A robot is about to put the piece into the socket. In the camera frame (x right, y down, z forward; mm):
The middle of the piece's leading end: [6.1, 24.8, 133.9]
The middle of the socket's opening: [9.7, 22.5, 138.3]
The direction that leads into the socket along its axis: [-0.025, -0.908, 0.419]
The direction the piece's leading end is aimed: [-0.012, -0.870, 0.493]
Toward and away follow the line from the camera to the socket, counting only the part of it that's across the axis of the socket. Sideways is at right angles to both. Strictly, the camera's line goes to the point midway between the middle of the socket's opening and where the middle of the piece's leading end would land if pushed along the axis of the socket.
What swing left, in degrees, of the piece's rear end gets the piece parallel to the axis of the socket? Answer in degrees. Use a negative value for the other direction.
0
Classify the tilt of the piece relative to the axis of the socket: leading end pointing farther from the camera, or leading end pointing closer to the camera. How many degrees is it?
Farther, 5°
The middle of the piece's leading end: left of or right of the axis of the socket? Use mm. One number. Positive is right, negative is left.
-3.5
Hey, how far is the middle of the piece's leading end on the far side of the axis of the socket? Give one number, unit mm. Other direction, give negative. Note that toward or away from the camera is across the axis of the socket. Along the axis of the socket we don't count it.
-3.2
